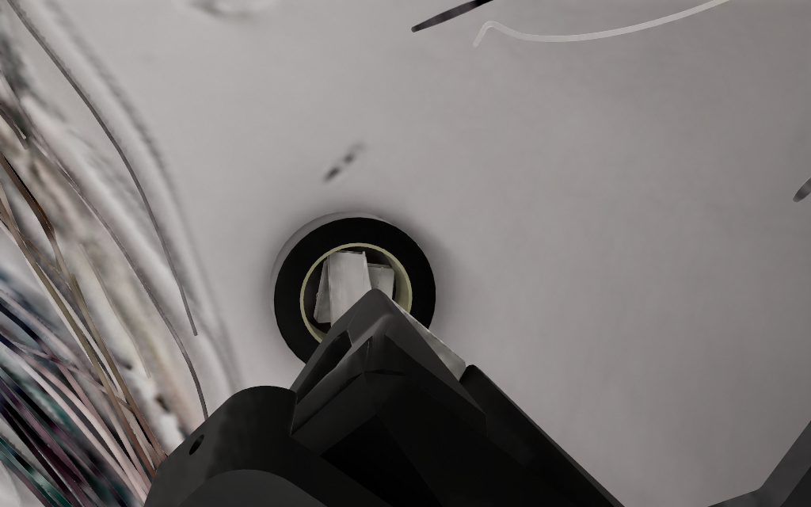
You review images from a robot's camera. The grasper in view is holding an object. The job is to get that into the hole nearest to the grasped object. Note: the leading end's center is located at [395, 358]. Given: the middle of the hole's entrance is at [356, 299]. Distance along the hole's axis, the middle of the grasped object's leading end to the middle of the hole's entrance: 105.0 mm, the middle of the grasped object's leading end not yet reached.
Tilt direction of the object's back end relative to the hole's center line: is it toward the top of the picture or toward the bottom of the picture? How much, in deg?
down, 3°
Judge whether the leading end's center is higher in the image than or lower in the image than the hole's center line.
higher
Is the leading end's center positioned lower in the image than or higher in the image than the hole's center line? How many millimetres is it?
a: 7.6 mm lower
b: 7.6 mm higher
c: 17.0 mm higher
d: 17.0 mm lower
b
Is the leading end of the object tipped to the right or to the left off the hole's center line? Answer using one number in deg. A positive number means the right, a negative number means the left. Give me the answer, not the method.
-2
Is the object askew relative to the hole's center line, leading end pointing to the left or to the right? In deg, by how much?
left, 2°
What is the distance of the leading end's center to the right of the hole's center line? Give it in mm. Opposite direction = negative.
-9.7
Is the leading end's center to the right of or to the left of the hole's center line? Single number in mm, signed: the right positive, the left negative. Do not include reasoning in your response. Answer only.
-9.7
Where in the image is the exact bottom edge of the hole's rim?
[357, 351]
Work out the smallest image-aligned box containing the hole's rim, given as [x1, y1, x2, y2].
[303, 246, 408, 351]
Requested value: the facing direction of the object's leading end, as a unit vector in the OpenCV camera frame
[-0.26, -0.19, 0.95]
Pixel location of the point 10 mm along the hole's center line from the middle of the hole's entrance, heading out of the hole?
[362, 305]
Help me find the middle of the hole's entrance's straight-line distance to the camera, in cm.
30.4 cm
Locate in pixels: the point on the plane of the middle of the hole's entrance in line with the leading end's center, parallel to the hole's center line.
[328, 278]
